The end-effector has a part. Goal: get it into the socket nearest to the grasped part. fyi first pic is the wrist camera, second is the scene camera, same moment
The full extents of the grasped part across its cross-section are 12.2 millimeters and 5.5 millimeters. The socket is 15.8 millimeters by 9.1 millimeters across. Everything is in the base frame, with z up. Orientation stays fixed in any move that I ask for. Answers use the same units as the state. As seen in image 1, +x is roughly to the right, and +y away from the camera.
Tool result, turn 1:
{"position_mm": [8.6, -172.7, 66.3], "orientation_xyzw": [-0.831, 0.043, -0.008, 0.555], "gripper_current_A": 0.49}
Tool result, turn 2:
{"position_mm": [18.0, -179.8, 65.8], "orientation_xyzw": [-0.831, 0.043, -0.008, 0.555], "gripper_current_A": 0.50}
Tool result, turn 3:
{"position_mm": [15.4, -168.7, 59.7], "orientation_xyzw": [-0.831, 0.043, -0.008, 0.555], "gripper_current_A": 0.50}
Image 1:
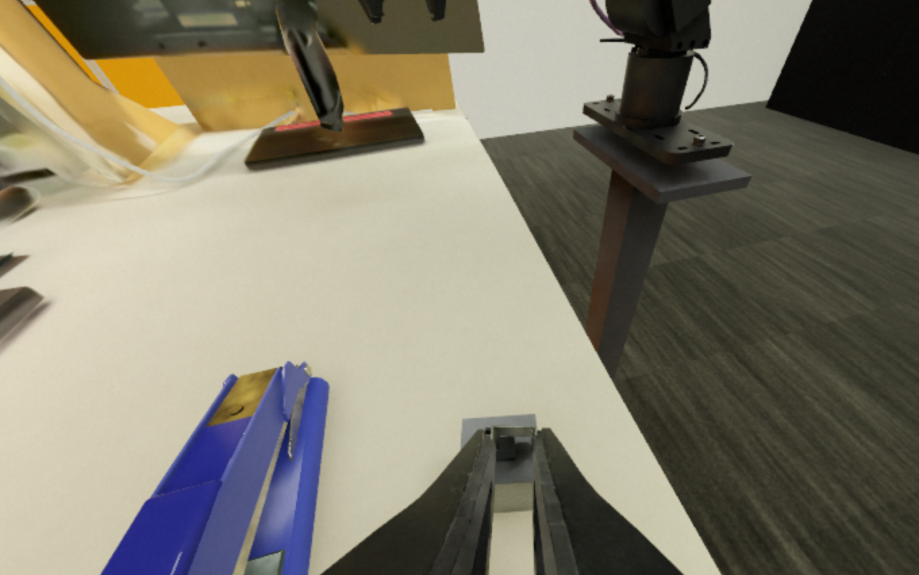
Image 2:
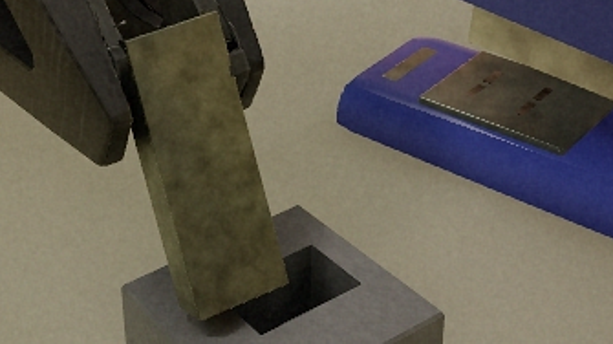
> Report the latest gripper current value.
0.50 A
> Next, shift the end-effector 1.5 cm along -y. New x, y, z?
[15.4, -183.7, 59.7]
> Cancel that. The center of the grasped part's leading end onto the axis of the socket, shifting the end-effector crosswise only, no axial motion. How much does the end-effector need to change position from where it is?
[-8.3, -0.3, 0.0]
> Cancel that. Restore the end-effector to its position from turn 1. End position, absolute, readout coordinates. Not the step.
[8.6, -172.7, 66.3]
